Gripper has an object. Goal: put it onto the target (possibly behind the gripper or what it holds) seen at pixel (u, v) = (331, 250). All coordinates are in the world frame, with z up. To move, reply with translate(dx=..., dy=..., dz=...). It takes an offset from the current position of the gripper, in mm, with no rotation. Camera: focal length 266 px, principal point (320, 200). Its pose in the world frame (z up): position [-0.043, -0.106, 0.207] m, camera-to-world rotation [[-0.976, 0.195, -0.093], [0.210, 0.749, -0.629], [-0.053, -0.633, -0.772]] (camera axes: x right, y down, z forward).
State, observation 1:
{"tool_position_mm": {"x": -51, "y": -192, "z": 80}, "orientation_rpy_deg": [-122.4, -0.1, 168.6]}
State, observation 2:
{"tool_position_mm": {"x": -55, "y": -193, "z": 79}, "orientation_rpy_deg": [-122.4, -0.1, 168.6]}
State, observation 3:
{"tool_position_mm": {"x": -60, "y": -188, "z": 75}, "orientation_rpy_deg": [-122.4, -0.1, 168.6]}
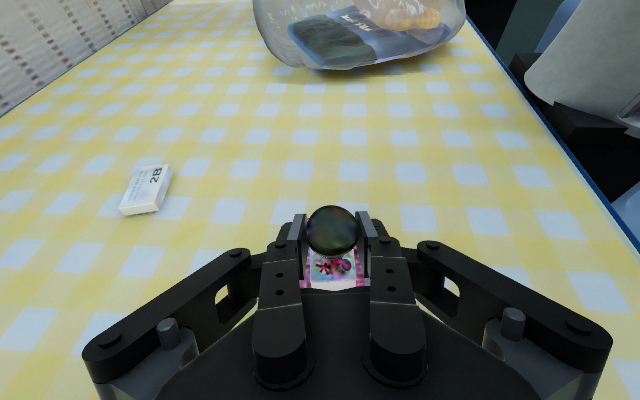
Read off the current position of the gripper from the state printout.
{"x": -60, "y": -188, "z": 75}
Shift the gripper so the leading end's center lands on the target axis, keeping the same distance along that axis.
translate(dx=0, dy=-2, dz=0)
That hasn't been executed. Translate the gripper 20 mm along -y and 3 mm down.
translate(dx=0, dy=-20, dz=-3)
